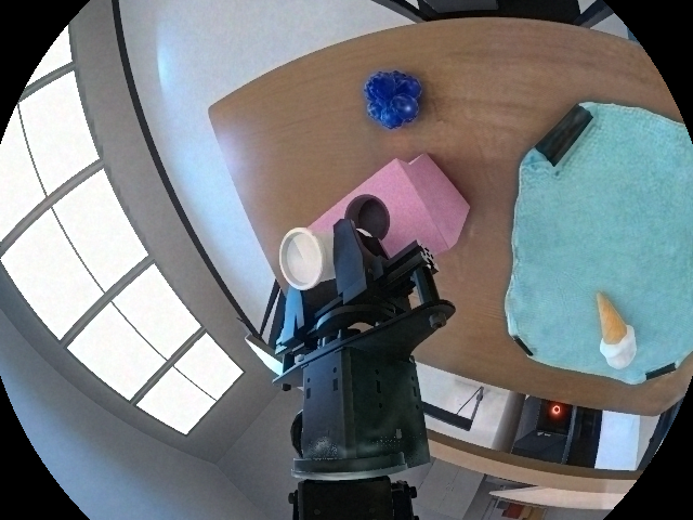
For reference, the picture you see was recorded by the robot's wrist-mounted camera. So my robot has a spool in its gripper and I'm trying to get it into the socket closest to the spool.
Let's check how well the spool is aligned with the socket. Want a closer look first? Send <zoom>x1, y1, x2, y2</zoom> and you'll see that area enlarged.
<zoom>270, 160, 440, 330</zoom>
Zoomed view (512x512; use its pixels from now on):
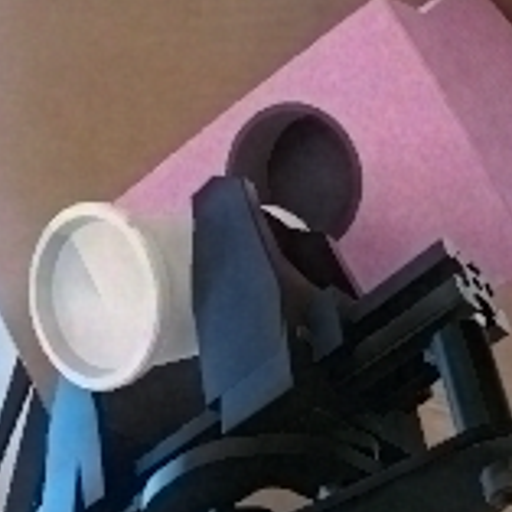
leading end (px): (263, 277)
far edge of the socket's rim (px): (233, 194)
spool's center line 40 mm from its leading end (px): (129, 292)
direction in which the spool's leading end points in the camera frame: [0.58, -0.08, 0.81]
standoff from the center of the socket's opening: 12.9 mm
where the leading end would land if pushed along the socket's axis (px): (293, 267)
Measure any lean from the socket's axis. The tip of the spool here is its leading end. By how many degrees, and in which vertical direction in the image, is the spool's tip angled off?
6.2° down
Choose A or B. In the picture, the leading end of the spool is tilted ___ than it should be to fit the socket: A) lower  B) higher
A
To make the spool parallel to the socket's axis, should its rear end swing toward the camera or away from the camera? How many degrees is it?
toward, 0.8°
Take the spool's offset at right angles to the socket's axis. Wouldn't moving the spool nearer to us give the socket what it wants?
Yes
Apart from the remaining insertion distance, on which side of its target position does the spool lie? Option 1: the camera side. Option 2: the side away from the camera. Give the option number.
2
